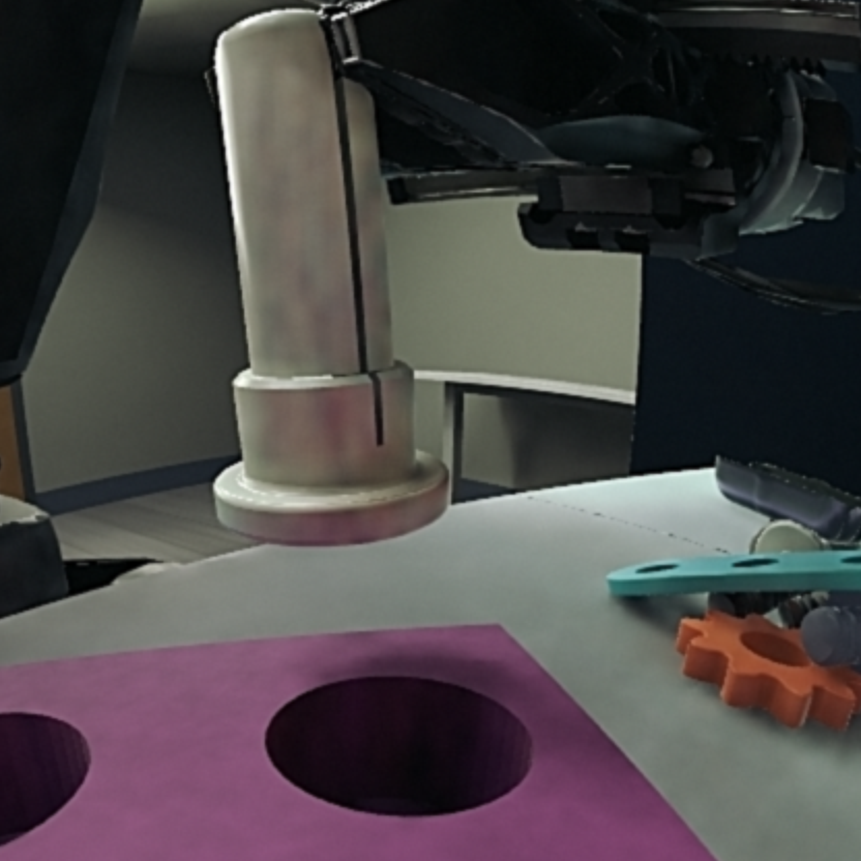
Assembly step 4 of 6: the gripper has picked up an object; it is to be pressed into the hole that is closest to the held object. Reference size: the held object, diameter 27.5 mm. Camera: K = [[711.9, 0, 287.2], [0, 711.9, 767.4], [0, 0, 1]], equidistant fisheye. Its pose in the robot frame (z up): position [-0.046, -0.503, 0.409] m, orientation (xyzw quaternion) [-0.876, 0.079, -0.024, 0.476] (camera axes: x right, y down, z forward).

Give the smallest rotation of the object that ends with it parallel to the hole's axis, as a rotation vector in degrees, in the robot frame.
[-6, 5, 0]
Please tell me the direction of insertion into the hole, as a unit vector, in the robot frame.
[0.00, 0.00, -1.00]
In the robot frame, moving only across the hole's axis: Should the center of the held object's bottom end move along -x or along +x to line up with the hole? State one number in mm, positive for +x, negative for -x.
4
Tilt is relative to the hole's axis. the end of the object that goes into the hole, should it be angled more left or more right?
left
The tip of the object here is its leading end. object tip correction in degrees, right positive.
-3
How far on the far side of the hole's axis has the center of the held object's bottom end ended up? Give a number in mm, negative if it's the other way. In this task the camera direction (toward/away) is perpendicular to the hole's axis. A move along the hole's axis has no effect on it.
14
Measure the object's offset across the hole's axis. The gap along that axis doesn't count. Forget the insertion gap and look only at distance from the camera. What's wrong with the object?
Too far from the camera.
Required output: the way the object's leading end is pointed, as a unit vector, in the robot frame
[0.08, 0.10, -0.99]
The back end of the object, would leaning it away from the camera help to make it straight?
Yes
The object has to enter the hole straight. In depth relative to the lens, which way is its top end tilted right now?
Toward the lens
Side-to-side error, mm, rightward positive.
-8 mm
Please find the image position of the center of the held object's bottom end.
(333, 512)
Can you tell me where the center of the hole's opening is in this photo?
(400, 735)
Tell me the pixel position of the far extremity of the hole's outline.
(396, 676)
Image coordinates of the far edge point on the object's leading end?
(337, 480)
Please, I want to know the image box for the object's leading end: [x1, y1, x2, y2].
[220, 480, 448, 556]
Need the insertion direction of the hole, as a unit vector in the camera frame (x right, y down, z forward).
[0.03, 0.84, 0.55]
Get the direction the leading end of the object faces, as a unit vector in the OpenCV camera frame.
[0.09, 0.77, 0.63]
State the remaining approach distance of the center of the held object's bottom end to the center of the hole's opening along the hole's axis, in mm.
22 mm
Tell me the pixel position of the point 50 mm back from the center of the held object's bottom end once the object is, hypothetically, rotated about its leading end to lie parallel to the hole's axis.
(322, 106)
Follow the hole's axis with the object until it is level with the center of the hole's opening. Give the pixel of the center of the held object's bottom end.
(335, 678)
